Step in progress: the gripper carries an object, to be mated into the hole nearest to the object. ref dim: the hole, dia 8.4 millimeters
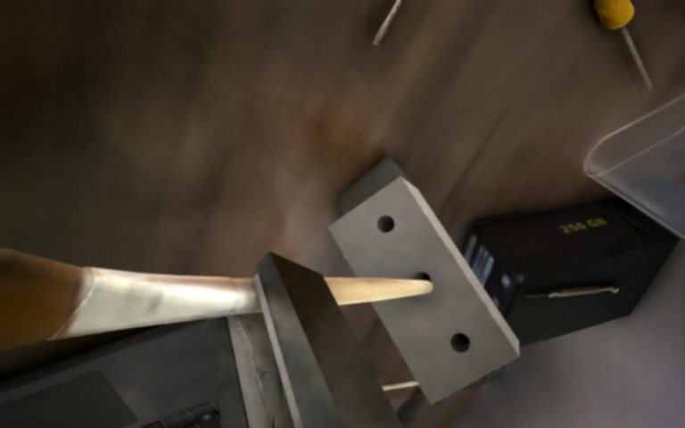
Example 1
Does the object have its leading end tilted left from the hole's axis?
No
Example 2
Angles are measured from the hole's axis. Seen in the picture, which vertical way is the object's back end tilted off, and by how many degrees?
Up, 2°
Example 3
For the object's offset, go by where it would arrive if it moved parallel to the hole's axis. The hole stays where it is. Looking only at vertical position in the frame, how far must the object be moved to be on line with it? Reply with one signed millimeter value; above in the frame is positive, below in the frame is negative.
+2.3 mm
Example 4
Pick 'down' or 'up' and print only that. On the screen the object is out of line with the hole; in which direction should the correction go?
up
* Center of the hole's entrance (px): [421, 280]
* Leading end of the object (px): [428, 286]
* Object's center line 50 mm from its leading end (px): [383, 289]
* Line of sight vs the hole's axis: 11°
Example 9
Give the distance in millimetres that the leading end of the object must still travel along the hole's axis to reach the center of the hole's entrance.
Unclear when looking along the axis: about 0 to 15 mm. A look from the side would help.
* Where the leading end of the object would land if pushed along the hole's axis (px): [430, 286]
